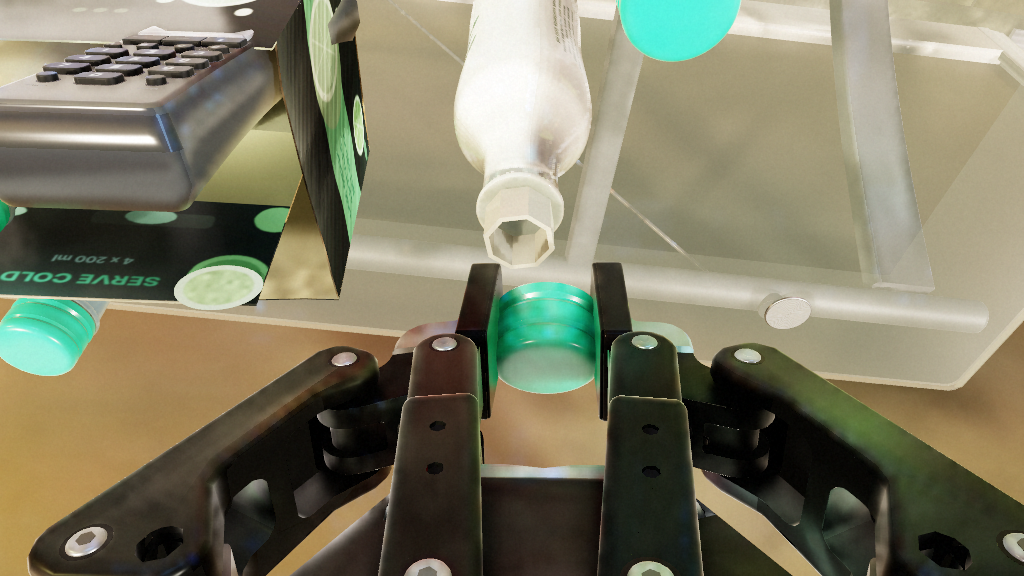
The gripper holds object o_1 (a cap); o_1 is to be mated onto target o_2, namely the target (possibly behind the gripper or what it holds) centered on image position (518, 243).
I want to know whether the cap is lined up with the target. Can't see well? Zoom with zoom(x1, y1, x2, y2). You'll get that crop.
zoom(450, 130, 750, 430)
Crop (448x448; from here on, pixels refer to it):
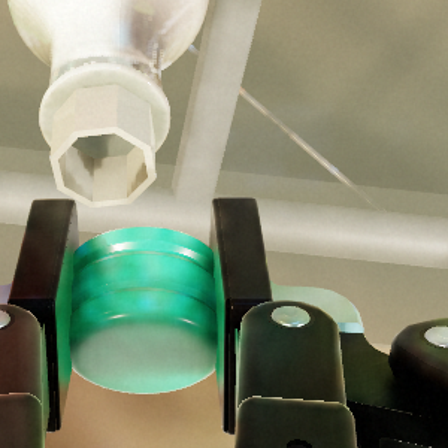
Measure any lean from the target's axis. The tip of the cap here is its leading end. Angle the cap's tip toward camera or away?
away
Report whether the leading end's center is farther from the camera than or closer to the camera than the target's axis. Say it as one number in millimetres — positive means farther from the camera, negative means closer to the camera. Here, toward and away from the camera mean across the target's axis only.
-3
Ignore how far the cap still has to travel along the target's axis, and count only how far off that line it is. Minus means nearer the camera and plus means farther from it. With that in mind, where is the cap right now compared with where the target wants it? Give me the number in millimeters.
-3 mm
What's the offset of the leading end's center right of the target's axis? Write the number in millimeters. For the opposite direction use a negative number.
7
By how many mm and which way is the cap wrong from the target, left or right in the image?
7 mm right
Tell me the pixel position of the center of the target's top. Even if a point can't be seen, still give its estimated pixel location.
(102, 168)
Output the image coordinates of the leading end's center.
(143, 271)
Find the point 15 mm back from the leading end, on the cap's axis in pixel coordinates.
(143, 350)
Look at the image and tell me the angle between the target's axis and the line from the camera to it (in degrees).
40°
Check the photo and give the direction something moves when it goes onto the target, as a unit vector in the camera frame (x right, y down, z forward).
[0.02, -0.69, 0.72]
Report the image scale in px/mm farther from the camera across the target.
4.1
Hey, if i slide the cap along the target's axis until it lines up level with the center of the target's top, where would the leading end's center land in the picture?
(141, 155)
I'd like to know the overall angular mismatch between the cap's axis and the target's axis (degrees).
10°
